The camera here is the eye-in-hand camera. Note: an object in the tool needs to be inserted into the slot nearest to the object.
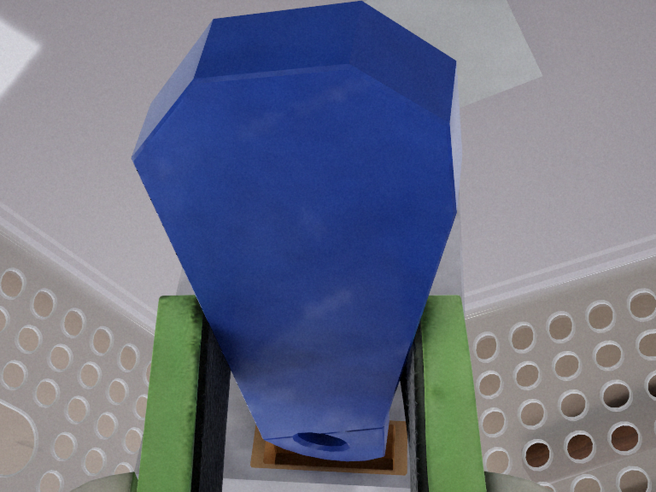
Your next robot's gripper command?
Swing the object's back end 8° away from the camera, pivoting on its leading end. Turn it 6° counterclockwise, as seen from its back end. Then guide it straight in.

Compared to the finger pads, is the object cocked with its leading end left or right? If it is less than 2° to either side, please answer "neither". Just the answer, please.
neither

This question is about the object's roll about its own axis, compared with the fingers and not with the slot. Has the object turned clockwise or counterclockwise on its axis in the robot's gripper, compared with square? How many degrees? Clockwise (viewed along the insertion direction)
10° clockwise

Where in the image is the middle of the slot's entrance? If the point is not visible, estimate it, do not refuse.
(329, 444)

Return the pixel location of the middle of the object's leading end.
(326, 441)

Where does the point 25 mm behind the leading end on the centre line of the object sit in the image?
(322, 400)

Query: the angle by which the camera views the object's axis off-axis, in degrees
16

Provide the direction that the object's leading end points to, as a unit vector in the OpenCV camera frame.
[0.03, 0.51, 0.86]

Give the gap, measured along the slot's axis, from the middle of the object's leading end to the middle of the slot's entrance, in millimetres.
2.7

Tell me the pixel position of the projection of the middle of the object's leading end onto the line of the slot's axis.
(329, 438)

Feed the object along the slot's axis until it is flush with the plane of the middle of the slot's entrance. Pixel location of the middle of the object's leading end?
(327, 447)
